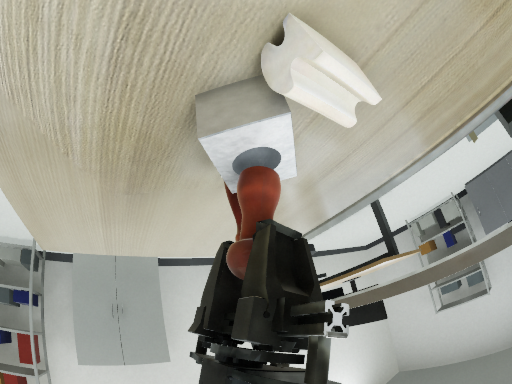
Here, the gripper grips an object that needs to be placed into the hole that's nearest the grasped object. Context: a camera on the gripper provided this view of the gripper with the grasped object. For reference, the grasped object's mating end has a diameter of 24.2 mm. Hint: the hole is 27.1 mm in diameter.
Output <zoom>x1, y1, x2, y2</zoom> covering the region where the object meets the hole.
<zoom>180, 90, 320, 230</zoom>
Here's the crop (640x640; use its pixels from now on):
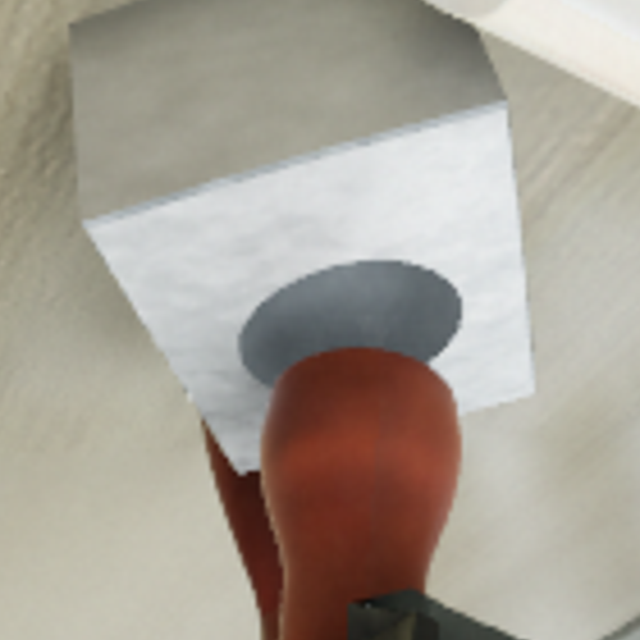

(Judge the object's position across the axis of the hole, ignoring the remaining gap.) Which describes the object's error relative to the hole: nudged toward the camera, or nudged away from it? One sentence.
It's nudged away from the camera.

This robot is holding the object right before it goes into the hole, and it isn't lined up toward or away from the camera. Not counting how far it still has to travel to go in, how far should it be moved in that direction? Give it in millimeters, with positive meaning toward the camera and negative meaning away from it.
+9.2 mm

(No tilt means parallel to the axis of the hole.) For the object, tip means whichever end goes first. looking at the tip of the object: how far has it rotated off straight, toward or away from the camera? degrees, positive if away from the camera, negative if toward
+6°

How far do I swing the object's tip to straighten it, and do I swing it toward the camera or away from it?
6°, toward the camera

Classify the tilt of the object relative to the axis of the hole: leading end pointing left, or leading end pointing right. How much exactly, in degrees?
Right, 13 degrees

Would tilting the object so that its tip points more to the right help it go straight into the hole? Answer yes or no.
no

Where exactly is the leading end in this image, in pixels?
(362, 402)

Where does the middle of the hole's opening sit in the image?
(351, 333)

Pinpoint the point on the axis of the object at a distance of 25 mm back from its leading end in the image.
(355, 584)

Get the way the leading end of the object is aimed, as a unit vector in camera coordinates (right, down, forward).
[0.04, -0.84, 0.54]

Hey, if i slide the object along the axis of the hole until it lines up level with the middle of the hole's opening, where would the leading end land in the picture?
(356, 375)
